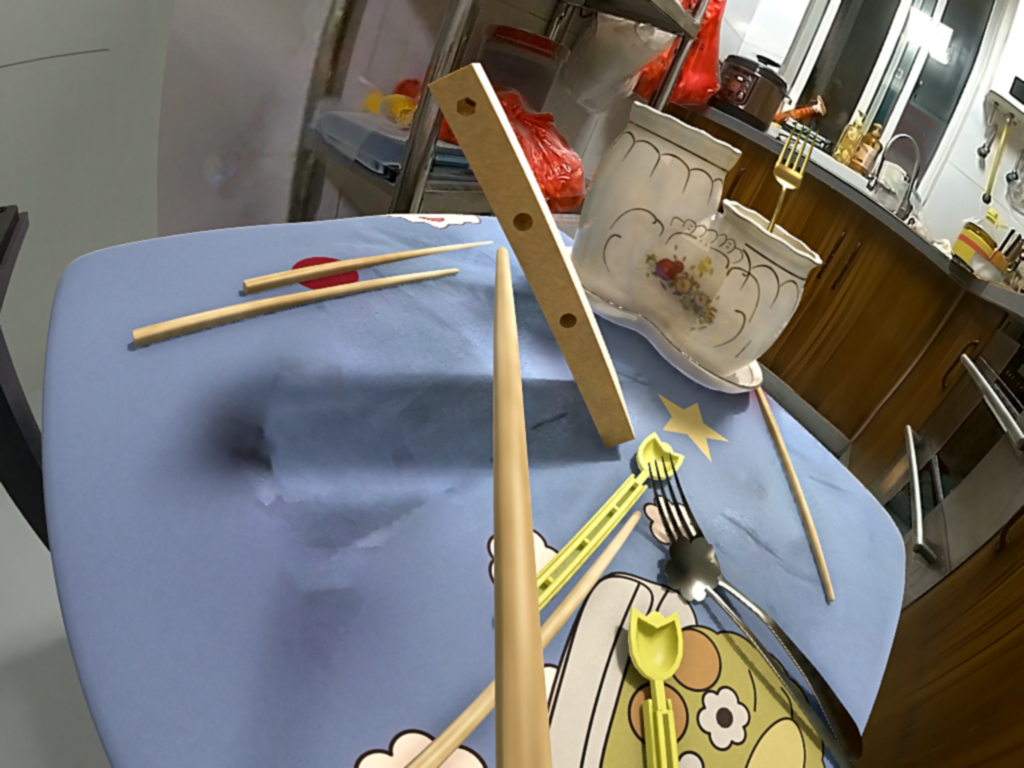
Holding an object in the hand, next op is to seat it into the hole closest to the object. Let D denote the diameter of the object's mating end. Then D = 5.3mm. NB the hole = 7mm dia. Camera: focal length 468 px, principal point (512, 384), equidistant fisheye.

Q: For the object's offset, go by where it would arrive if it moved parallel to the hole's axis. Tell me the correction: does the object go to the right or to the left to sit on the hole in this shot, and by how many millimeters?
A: To the right, 7.7 millimeters
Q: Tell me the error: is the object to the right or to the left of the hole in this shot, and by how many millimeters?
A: To the left, 7.7 millimeters
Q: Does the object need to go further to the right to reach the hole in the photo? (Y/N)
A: Y
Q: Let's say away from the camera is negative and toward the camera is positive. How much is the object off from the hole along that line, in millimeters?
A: -4.2 mm
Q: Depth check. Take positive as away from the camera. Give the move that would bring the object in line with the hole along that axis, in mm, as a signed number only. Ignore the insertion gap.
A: -4.2
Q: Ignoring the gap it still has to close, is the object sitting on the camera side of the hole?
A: No
